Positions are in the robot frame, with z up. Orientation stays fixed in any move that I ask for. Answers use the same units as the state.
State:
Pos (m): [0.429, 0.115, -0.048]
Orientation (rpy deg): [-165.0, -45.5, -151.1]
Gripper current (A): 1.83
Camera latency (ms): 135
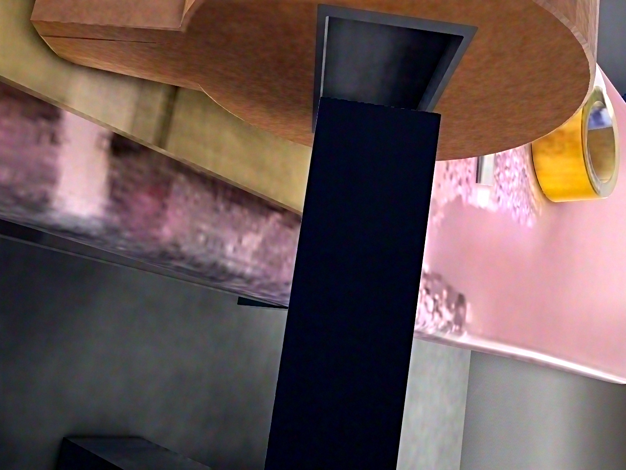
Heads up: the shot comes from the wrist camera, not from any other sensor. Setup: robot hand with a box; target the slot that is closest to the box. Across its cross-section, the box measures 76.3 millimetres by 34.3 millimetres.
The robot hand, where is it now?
[0.429, 0.115, -0.048]
